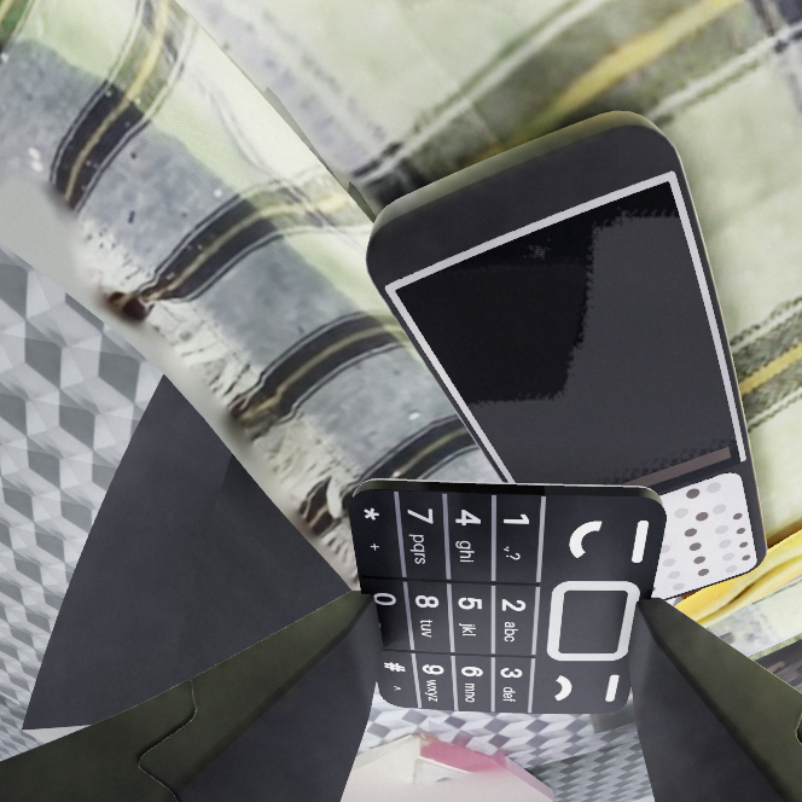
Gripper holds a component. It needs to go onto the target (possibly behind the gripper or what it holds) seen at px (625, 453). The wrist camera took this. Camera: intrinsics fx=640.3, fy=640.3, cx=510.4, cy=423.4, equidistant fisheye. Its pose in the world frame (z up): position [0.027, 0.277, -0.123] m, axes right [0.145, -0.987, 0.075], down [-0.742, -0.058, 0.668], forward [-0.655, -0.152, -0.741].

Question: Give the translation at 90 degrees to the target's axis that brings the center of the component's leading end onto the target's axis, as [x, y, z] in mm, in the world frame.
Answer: [1.1, -25.7, 0.0]
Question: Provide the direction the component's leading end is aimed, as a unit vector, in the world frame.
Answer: [-0.23, -0.13, -0.97]
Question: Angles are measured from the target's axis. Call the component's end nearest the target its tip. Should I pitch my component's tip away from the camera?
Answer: No.
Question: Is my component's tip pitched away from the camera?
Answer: Yes.
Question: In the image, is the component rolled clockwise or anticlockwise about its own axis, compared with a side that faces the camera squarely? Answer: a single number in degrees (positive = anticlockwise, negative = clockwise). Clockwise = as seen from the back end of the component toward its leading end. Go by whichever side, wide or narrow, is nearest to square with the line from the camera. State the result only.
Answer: 1
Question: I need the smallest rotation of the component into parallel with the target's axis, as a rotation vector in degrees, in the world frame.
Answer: [7, -13, 0]
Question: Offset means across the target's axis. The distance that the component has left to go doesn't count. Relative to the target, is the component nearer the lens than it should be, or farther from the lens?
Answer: Nearer
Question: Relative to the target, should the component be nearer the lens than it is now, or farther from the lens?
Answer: Farther
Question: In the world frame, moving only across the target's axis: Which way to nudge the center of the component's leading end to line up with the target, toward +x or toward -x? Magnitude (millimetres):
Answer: 1.1 mm +x
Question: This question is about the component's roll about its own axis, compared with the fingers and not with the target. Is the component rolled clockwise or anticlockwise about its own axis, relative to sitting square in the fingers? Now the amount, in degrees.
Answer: 1 deg clockwise
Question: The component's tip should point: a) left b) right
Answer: a
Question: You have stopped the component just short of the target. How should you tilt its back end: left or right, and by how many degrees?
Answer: Right, 3°
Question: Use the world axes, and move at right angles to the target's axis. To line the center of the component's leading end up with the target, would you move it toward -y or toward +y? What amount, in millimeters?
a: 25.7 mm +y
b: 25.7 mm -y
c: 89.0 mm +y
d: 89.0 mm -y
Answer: b
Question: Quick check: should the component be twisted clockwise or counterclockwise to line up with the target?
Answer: counterclockwise
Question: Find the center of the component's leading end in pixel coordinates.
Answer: (505, 609)
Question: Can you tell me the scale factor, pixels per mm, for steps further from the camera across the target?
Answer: 3.6
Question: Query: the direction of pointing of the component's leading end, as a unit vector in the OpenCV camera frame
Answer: [0.02, -0.47, 0.88]
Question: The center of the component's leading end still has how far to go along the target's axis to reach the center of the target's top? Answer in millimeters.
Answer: 34.1 mm
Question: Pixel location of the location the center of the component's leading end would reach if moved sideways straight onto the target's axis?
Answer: (666, 604)
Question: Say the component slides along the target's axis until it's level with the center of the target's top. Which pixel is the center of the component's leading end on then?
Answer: (492, 451)
